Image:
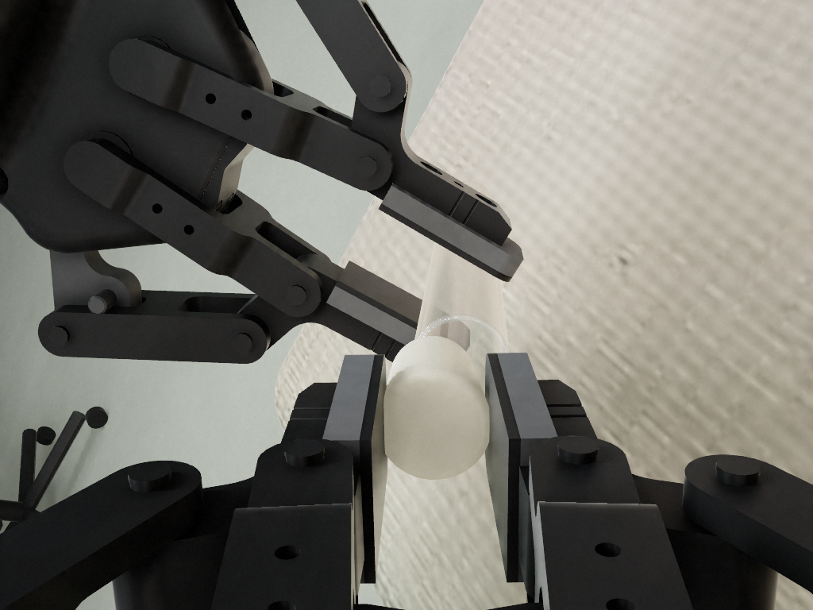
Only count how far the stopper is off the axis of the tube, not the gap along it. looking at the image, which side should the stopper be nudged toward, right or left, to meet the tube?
right
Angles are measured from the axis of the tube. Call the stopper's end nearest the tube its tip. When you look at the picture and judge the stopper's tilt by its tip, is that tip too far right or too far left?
The tip is too far left.
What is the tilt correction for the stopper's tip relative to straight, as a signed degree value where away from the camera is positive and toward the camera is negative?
-3°
